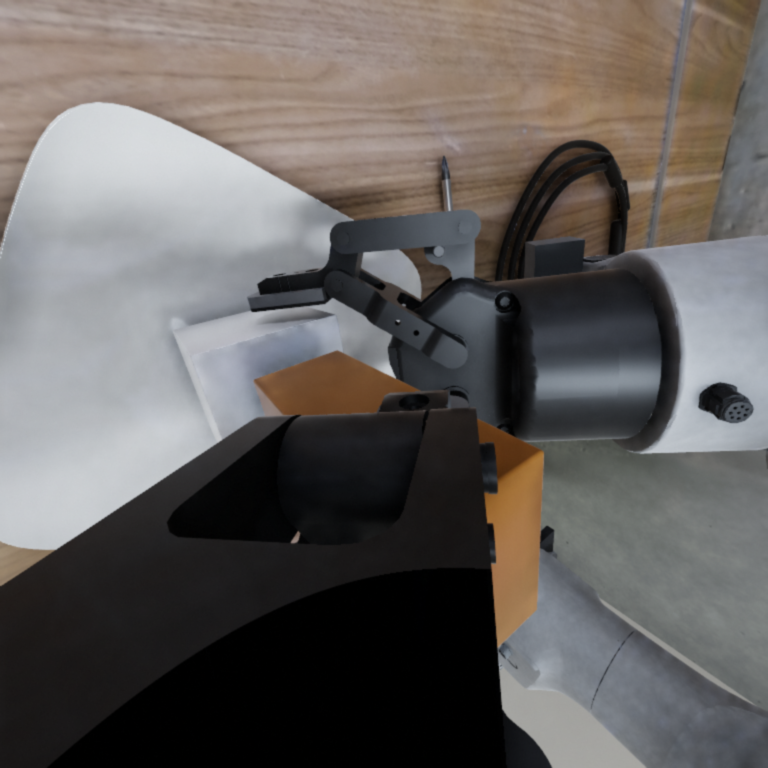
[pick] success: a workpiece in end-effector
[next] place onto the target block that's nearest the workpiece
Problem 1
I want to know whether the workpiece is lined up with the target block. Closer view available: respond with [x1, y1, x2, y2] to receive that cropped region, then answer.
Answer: [160, 320, 440, 600]
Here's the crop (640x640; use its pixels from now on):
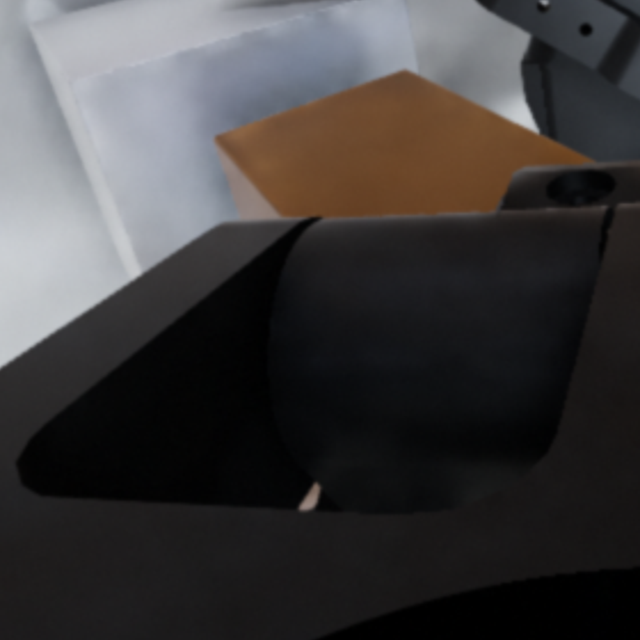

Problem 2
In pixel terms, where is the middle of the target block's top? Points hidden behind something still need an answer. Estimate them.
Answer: [295, 179]

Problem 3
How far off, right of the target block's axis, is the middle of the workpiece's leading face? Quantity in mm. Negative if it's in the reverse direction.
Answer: 3.9

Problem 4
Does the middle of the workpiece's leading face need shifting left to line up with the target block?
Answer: yes

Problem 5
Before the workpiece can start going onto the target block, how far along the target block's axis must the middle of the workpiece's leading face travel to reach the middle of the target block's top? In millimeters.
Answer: 17.4 mm

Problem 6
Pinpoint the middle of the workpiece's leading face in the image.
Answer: [349, 227]

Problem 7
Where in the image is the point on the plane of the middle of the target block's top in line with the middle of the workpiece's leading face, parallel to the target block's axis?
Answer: [315, 198]

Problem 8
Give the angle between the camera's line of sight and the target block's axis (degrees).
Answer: 28

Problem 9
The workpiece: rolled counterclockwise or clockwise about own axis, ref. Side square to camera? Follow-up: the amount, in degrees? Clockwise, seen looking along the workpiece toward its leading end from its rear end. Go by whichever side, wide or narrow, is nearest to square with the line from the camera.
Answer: 26° clockwise

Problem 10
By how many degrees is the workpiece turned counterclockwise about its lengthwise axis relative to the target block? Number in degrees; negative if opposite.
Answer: 1

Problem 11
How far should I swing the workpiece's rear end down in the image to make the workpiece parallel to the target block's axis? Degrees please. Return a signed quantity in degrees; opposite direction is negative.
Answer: 0

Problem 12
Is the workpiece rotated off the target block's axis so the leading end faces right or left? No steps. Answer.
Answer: right

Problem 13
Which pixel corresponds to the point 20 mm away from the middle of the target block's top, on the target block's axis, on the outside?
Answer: [334, 212]

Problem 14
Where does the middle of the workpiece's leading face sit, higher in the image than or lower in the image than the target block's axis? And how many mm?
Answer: 5.1 mm lower

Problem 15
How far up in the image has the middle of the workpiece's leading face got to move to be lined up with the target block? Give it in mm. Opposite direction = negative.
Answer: 5.1
